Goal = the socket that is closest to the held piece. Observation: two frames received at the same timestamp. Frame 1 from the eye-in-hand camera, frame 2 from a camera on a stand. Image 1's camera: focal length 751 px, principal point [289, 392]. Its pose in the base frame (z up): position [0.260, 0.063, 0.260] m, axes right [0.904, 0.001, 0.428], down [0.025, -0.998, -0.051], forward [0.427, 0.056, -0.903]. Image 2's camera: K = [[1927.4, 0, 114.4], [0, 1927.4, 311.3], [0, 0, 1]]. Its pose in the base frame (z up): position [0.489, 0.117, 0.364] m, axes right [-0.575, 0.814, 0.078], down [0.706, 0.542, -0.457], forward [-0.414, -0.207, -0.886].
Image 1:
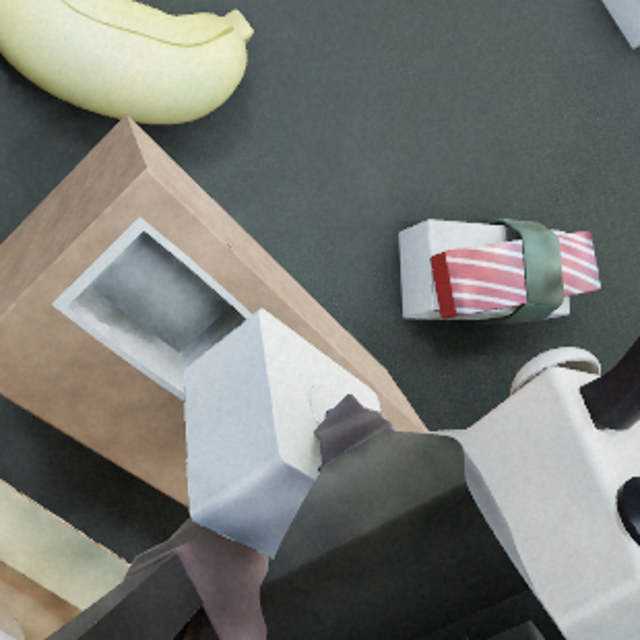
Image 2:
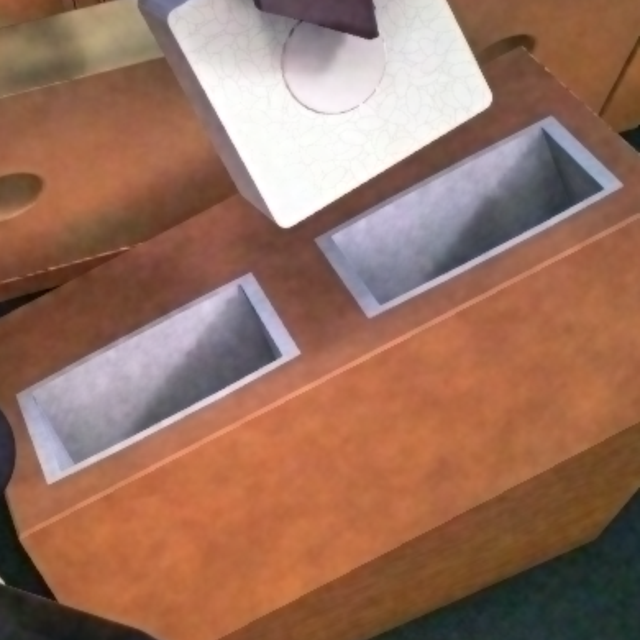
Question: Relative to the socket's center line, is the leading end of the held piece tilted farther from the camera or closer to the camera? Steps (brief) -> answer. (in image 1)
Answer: If it were straight, the held piece would be seen about 38° from end-on
It's seen about 46° from end-on
Its tail end leans 46 - 38 = 8° farther from the camera, so its leading end points closer to the camera
Final answer: Closer
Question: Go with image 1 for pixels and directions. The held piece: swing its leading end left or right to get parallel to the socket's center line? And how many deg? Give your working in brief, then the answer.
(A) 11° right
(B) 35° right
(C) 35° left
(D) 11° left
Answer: Leading end at [283, 379]
20 mm back along its center line: [295, 453]
If it were straight, that would be at [312, 438]
The difference has a component of 20.5 px left
At about 5.2 px/mm, that's 20.5 / 5.2 = 3.9 mm
Its tail end leans asin(3.9 / 20) = 11° that way, so its leading end points right
Final answer: D
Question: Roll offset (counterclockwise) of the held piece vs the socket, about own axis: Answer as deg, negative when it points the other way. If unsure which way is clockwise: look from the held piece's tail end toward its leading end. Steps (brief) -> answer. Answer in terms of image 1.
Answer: Across its leading end, its midline runs from [247, 405] to [321, 352]
Matched to the socket, that would run from [245, 404] to [324, 354]
So it's rolled about 4° counterclockwise
Final answer: 4
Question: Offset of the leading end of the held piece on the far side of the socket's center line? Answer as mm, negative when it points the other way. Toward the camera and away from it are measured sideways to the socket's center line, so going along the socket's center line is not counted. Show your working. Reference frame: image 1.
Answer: Image 1: leading end at [283, 379], socket at [171, 322]
Image 2: leading end at [366, 154], socket at [463, 213]
Let g be the gap along the axis, d the offset away from image 1's camera, and s the offset to the right in image 1
s ≈ 18.4 mm
In image 1 it looks 18.2 mm out along the axis: 0.52 g + 0.85 d - 0.09 s = 18.2
In image 2 it looks 13.9 mm out along the axis: 0.82 g + 0.13 d - 0.55 s = 13.9
Solving: g = 28.3 mm, d = 6.0 mm
Final answer: 6.0
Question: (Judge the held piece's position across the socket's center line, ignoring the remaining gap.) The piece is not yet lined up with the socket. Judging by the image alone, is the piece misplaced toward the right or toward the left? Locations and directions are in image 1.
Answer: Toward the right
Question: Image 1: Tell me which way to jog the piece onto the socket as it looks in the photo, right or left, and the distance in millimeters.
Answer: Left, 18.4 millimeters
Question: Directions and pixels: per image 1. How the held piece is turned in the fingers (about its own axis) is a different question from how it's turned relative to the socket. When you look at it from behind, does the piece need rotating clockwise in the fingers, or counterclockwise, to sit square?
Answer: clockwise
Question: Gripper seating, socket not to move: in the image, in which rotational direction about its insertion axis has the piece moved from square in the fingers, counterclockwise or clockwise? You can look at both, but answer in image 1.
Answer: Counterclockwise
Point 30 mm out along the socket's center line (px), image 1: [194, 396]
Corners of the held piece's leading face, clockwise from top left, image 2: [245, 201], [445, 80], [496, 102], [282, 232]
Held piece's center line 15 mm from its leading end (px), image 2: [323, 70]
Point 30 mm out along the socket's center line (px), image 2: [406, 69]
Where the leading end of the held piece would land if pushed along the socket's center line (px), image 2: [424, 290]
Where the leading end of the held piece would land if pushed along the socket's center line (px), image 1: [251, 314]
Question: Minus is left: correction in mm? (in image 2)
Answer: 10.5 mm
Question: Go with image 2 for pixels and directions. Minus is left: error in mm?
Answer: -10.5 mm
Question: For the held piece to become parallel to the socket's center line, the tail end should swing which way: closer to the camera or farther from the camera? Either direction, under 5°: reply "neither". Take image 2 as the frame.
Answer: Closer
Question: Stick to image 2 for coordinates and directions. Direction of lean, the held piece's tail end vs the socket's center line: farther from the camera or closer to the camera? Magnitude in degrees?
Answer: 13° farther
